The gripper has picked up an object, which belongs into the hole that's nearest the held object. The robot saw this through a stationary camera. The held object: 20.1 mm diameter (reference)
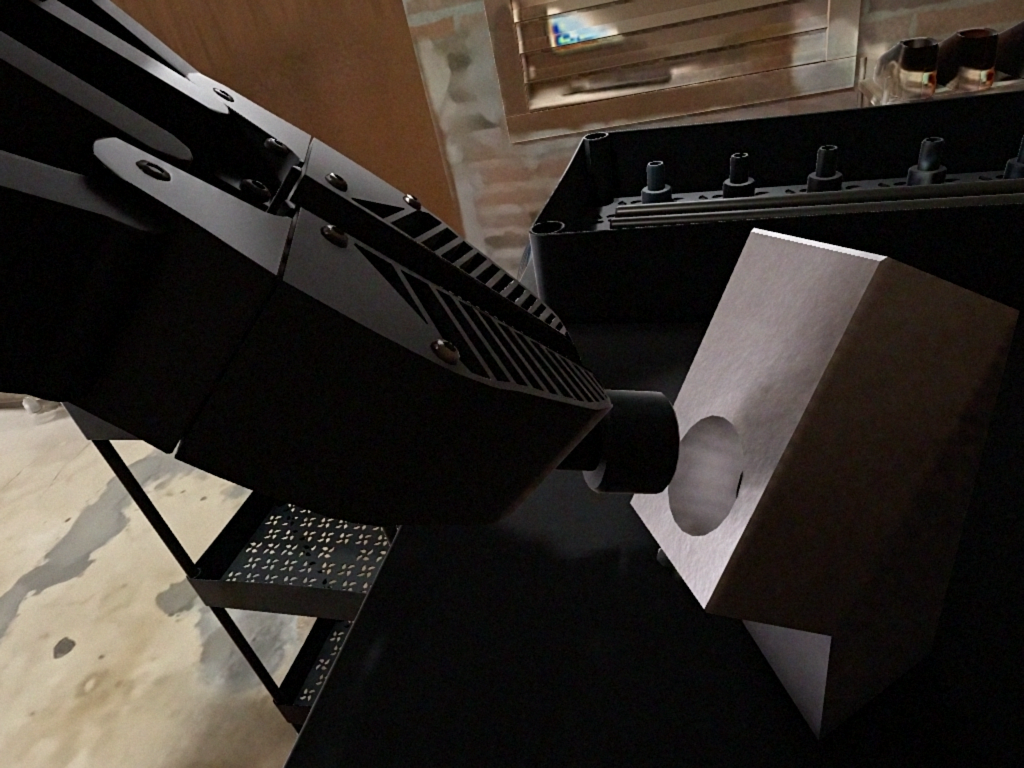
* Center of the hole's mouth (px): [702, 474]
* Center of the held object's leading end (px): [660, 442]
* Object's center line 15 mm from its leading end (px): [587, 440]
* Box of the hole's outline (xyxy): [668, 415, 743, 535]
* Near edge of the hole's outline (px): [740, 485]
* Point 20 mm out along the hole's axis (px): [618, 453]
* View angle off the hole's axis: 56°
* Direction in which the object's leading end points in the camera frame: [0.98, 0.04, 0.18]
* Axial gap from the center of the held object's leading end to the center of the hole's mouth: 13.2 mm
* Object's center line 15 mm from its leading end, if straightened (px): [593, 424]
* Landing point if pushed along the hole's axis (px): [715, 457]

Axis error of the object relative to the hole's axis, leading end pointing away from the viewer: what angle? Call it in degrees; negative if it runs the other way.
-6

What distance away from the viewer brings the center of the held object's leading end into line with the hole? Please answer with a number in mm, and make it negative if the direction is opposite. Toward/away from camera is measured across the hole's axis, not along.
2.8

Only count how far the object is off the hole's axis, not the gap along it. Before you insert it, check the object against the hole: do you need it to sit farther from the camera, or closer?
Farther

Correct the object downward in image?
Yes

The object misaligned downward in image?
No
